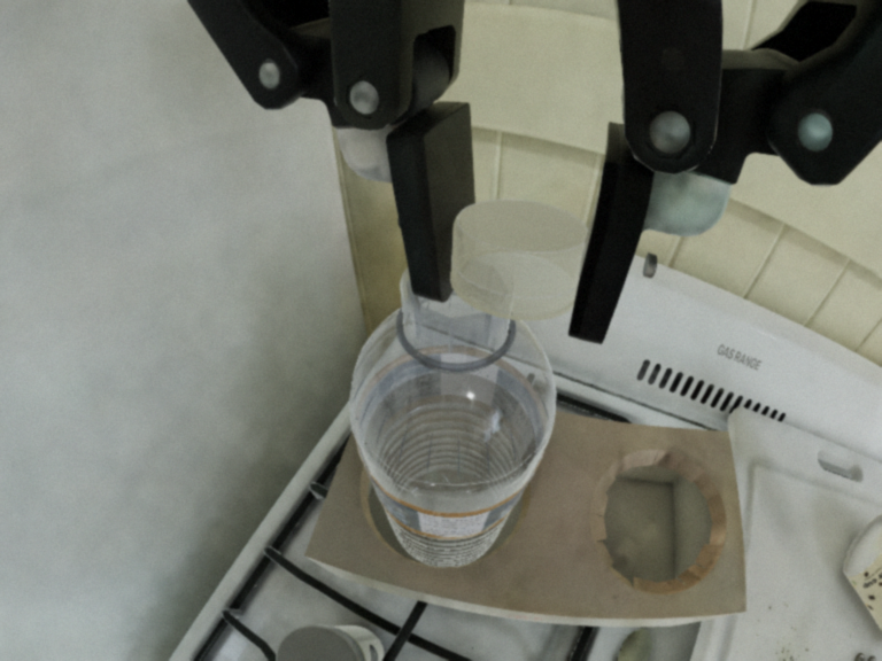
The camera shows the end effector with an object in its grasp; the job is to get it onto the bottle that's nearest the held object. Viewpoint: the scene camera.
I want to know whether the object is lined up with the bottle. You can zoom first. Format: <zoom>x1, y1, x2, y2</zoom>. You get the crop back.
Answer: <zoom>290, 30, 660, 400</zoom>
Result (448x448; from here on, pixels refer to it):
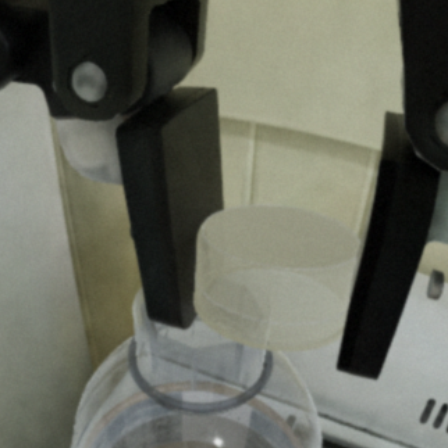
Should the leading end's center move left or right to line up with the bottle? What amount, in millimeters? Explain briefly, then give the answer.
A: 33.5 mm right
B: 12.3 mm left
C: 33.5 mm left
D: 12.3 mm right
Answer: Leading end at (274, 302), bottle at (202, 310)
Gap along the axis ≈ 3.7 mm
Pushed straight on, it lands at (271, 318)
Its miss has a component of 69.6 px right
Scale that way ≈ 5.66 px/mm
Offset = 69.6 / 5.66 = 12.3 mm
=> B
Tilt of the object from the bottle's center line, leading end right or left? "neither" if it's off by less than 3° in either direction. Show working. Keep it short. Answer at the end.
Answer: Leading end at (274, 302)
10 mm back along its center line: (280, 250)
If it were straight, that would be at (282, 254)
The difference has a component of 1.7 px left
At about 6.26 px/mm, that's 1.7 / 6.26 = 0.3 mm
Its top leans asin(0.3 / 10) = 2° that way, so its leading end points right
=> neither
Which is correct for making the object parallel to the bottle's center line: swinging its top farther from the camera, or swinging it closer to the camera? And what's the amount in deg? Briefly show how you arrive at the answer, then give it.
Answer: If it were straight, the object would be seen about 51° from end-on
It's seen about 59° from end-on
Its top leans 59 - 51 = 8° farther from the camera, so its leading end points closer to the camera
=> 8° closer
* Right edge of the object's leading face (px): (352, 310)
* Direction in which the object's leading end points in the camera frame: [0.01, 0.77, 0.64]
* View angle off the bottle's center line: 49°
